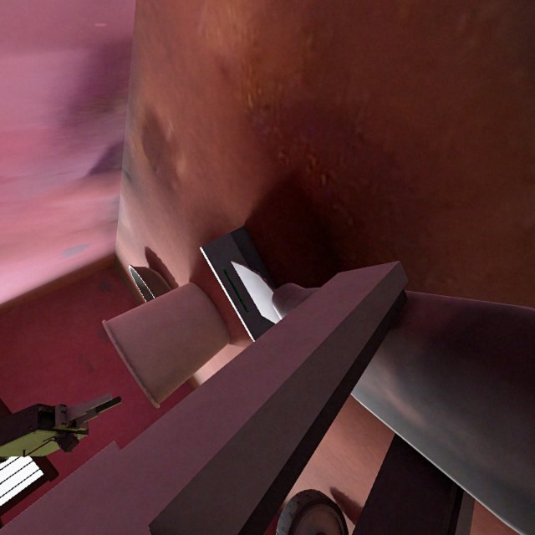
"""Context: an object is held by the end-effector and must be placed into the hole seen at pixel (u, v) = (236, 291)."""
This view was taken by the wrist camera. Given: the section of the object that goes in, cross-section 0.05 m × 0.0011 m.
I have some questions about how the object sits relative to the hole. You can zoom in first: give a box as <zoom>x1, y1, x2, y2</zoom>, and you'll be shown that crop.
<zoom>200, 240, 310, 350</zoom>
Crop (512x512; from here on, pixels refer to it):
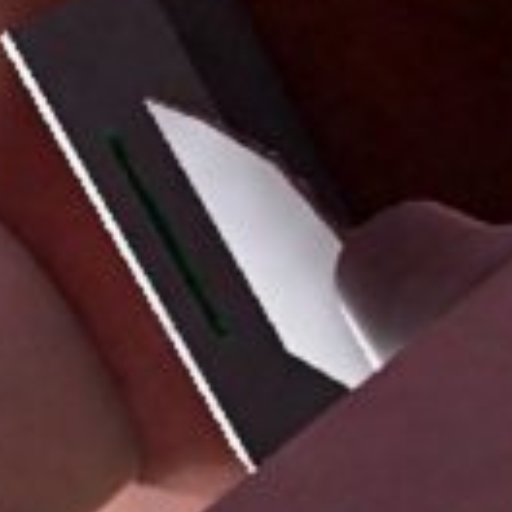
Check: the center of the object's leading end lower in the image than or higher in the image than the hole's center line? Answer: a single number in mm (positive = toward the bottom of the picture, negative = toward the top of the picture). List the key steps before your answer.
Leading end at x=220, y=226, hole at x=168, y=237
Gap along the axis ≈ 67.2 mm
Pushed straight in, it lands at x=156, y=194
Its miss has a component of 43.6 px toward the top of the picture
Scale that way ≈ 4.52 px/mm
Offset = 43.6 / 4.52 = 9.6 mm
Final answer: -9.6
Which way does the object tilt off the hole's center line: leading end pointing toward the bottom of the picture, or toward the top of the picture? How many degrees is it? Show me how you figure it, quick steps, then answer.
Leading end at x=220, y=226
50 mm back along its center line: x=302, y=265
If it were straight, that would be at x=302, y=267
The difference has a component of 2.8 px toward the top of the picture
At about 7.82 px/mm, that's 2.8 / 7.82 = 0.4 mm
Its back end leans asin(0.4 / 50) = 0° that way
Final answer: 0 deg
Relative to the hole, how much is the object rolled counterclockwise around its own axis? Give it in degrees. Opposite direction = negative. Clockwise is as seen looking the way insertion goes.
1
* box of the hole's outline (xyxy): [111, 135, 224, 336]
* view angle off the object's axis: 13 deg
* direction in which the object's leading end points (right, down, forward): [-0.28, -0.02, 0.96]
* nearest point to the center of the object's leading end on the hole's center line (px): x=236, y=283
